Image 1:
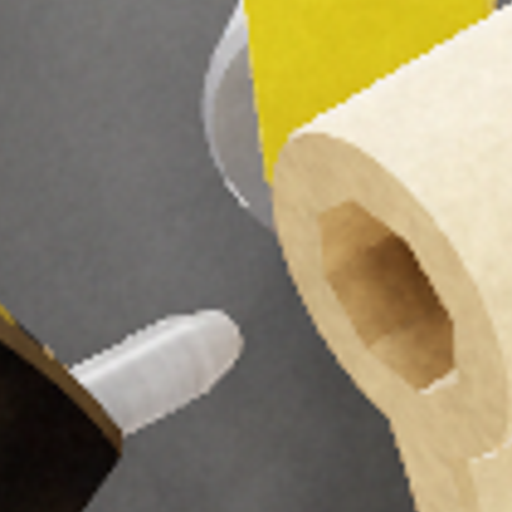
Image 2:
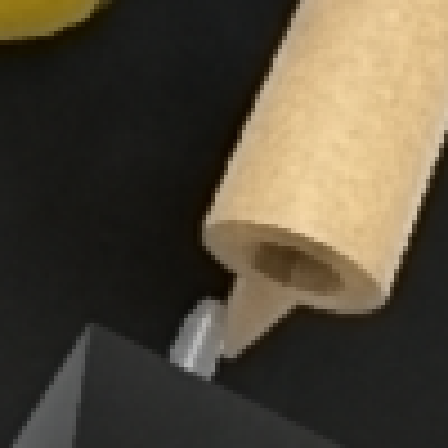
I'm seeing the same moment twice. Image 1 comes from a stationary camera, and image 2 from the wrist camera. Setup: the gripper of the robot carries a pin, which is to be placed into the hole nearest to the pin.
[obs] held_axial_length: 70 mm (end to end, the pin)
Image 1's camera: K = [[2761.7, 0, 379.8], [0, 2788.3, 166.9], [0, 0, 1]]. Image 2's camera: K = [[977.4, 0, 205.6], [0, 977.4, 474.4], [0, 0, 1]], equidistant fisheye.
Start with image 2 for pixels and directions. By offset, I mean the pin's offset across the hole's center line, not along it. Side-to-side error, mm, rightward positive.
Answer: -8.1 mm
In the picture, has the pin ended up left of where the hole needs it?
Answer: Yes
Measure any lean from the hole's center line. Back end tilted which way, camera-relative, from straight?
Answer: Toward the camera.
